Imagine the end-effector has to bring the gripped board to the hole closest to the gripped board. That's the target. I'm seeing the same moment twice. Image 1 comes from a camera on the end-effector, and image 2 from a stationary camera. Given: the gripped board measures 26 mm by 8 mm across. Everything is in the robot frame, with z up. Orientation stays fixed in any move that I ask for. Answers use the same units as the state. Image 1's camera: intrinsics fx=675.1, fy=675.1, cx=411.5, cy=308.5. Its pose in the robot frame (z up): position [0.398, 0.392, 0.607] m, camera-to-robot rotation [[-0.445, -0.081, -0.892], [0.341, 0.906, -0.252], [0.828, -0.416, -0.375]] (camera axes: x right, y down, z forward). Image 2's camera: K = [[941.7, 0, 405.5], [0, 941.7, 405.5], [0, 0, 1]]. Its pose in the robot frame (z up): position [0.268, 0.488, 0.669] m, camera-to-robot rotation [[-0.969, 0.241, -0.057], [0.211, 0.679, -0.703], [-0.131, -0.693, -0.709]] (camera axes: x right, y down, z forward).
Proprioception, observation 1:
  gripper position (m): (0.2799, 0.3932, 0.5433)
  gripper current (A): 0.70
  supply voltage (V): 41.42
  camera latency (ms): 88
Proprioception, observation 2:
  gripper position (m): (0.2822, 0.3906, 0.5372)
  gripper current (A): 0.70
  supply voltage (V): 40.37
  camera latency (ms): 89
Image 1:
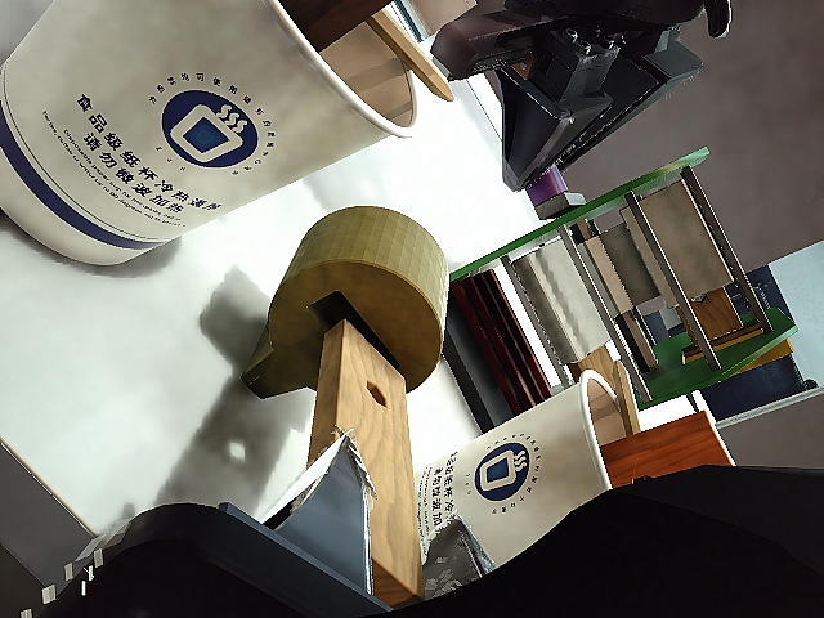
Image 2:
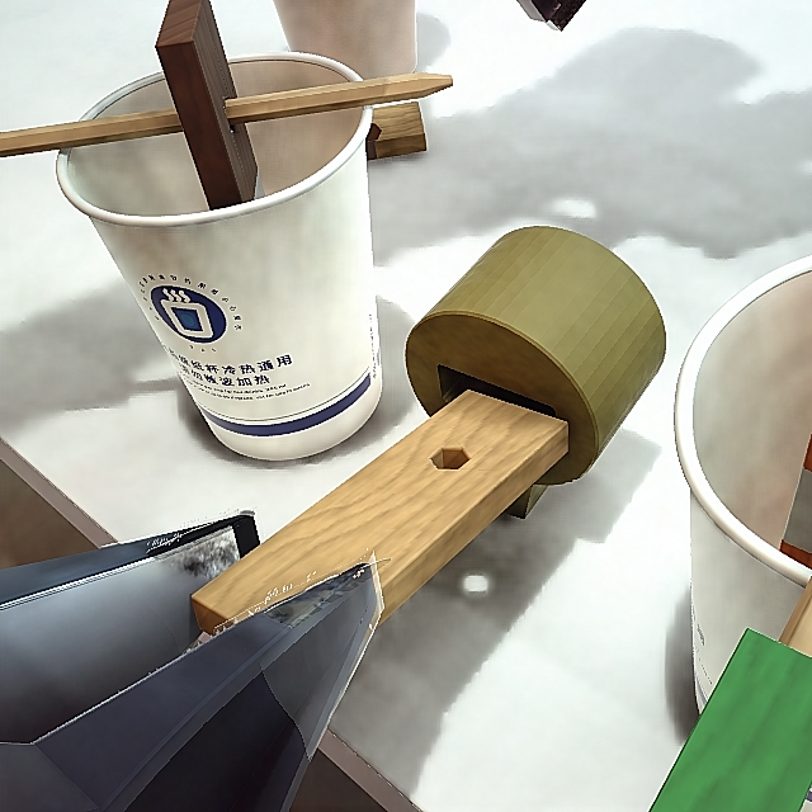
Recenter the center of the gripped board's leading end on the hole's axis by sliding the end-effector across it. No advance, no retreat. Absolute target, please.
(0.2864, 0.3860, 0.5375)
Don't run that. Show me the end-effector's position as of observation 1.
(0.2799, 0.3932, 0.5433)
